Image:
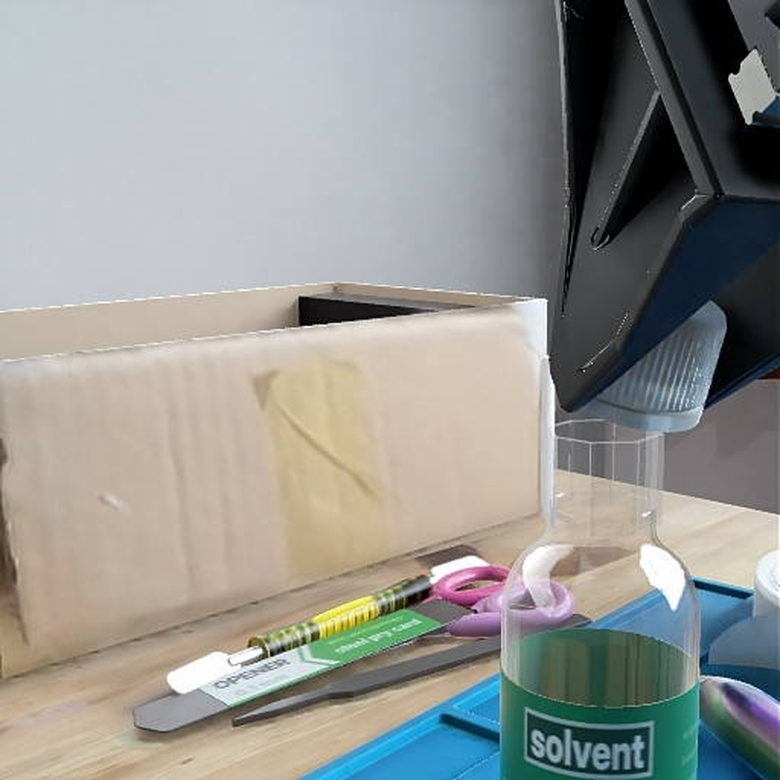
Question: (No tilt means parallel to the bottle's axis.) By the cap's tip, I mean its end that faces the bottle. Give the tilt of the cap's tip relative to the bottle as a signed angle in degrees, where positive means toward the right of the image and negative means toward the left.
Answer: -13°
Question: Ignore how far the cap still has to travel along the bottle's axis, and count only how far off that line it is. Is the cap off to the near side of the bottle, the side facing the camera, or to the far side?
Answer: near
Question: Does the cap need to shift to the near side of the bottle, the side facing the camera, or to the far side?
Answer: far
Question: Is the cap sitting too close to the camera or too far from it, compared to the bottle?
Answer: Too close
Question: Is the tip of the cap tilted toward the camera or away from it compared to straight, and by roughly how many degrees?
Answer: Away from the camera, 10°
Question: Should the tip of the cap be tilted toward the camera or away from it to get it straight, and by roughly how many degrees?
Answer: Toward the camera, 10°
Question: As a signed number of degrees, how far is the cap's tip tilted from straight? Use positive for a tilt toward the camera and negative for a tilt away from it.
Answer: -10°
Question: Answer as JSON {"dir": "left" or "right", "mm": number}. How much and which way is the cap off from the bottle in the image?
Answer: {"dir": "right", "mm": 5.0}
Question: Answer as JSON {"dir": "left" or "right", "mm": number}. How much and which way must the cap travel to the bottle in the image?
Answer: {"dir": "left", "mm": 5.0}
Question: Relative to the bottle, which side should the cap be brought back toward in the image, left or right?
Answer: Left
